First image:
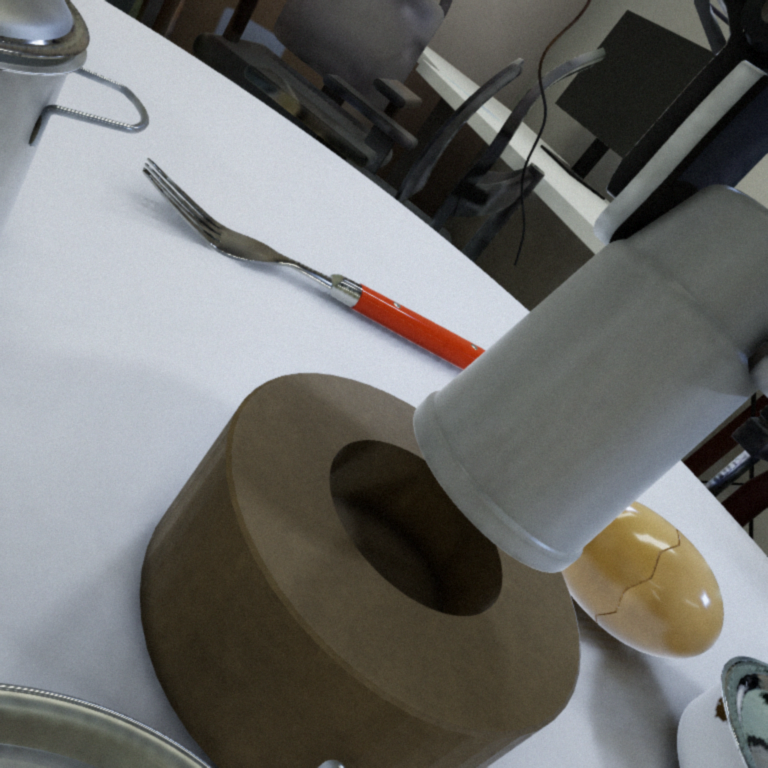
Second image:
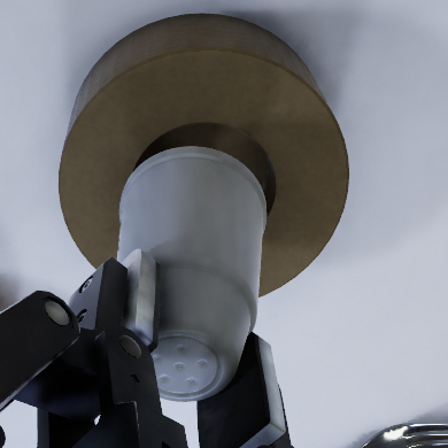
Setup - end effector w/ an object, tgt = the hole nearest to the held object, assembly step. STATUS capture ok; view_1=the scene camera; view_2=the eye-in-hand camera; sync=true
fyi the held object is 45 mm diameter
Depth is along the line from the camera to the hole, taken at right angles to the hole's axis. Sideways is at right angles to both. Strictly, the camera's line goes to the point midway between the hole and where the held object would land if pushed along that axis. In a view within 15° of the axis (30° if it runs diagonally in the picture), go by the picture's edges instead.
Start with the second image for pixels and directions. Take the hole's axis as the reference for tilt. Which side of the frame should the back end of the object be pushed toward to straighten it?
Right
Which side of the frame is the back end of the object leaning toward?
Left
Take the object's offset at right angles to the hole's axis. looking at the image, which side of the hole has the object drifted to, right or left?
left
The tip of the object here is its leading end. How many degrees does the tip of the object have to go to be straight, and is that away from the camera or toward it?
4°, away from the camera
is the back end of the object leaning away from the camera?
yes
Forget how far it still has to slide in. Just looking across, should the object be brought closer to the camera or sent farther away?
farther away
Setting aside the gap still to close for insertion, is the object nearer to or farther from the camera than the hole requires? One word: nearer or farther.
nearer
